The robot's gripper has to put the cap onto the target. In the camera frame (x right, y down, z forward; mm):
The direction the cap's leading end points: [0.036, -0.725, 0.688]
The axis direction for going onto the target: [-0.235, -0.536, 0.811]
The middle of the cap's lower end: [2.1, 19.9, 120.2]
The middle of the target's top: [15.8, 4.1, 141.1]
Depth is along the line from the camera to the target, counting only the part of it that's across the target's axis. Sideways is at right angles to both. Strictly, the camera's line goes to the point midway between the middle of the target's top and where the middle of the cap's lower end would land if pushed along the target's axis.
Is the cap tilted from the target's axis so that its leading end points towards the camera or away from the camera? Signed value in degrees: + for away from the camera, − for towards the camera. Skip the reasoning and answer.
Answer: -7
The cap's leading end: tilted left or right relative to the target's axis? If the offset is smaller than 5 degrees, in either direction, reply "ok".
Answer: Right
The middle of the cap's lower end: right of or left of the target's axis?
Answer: Left
